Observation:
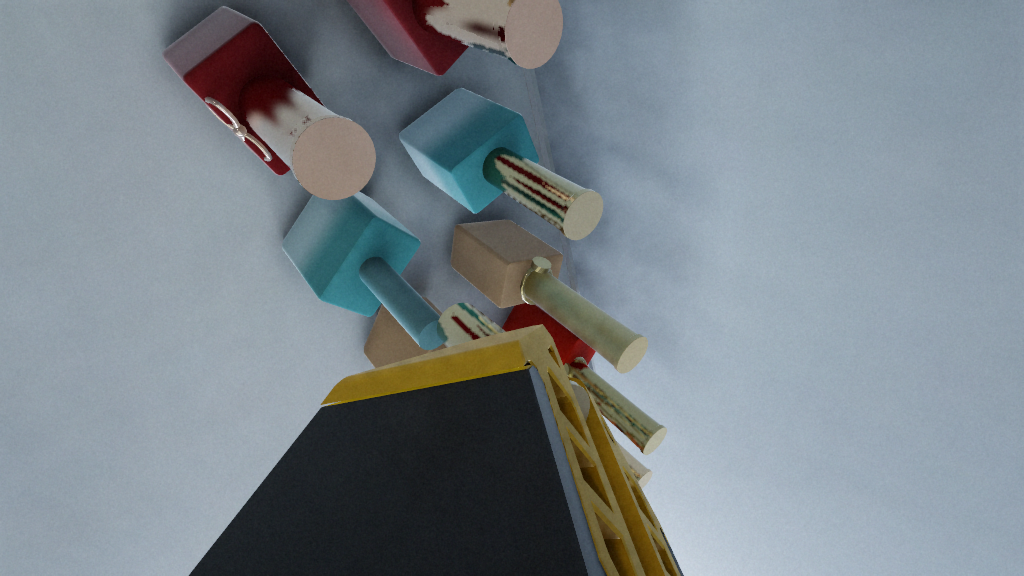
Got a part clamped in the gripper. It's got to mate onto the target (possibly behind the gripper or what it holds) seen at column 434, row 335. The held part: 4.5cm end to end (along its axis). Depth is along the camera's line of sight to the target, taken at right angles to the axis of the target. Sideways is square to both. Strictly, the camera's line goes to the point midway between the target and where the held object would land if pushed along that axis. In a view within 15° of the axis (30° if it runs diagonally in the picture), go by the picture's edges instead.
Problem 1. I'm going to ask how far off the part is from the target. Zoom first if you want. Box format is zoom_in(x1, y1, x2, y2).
zoom_in(380, 270, 500, 390)
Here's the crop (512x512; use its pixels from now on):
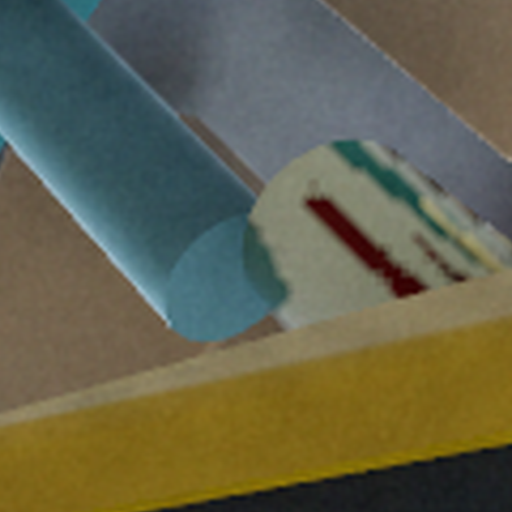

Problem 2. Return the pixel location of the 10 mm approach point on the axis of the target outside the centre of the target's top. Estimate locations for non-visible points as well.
(318, 370)

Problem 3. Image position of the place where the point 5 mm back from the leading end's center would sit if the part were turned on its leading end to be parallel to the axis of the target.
(380, 277)

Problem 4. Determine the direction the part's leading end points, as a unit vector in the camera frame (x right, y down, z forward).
[-0.52, -0.34, 0.78]

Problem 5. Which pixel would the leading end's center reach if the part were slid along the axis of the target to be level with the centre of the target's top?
(317, 215)

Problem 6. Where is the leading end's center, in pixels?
(336, 233)

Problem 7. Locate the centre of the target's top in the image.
(232, 278)

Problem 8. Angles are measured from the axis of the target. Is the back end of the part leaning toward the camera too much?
Yes

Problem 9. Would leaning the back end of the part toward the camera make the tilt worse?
Yes
